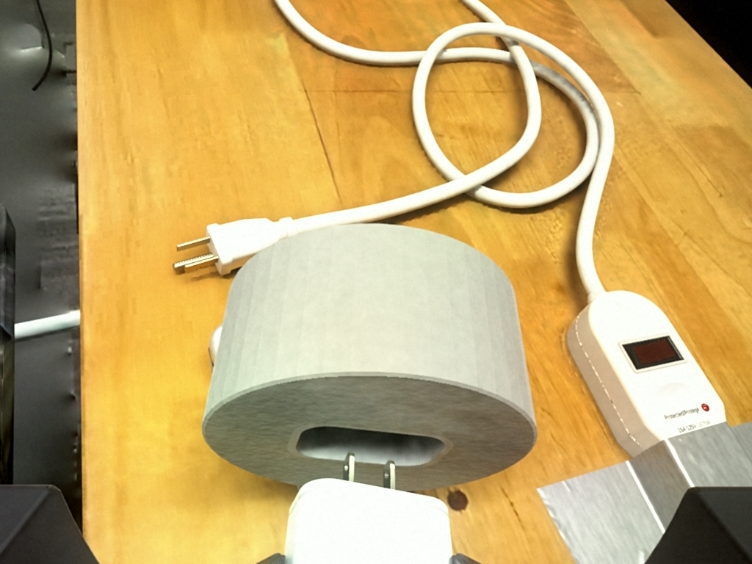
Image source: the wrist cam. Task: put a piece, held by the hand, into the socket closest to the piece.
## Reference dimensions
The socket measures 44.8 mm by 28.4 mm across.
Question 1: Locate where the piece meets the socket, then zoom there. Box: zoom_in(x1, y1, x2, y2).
zoom_in(200, 244, 520, 564)
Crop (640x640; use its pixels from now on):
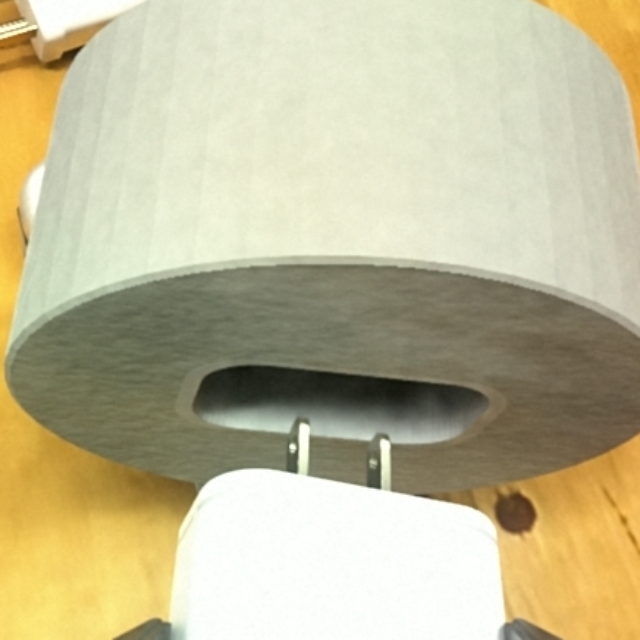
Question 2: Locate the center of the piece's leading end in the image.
(338, 430)
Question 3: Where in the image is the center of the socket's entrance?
(339, 407)
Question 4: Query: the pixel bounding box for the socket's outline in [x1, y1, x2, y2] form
[193, 365, 489, 443]
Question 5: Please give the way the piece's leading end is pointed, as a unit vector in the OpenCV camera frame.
[0.00, -0.66, 0.75]
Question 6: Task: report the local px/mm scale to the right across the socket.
6.4
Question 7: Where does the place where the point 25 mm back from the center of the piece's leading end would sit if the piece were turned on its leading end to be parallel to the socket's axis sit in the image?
(335, 610)
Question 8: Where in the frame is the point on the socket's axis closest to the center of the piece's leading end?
(338, 436)
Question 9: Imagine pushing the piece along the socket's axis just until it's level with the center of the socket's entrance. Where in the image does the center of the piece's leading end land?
(339, 401)
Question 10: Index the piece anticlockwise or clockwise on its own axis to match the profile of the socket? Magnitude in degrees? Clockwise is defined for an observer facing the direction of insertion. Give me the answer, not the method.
anticlockwise, 6°
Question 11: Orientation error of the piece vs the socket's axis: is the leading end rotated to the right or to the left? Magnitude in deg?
left, 1°
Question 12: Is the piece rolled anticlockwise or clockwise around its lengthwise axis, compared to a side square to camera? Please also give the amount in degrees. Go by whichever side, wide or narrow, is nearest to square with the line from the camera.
clockwise, 19°
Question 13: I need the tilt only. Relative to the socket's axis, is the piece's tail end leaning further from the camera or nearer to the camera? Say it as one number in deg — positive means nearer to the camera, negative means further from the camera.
13
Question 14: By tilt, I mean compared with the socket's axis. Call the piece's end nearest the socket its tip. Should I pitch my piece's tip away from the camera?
No.
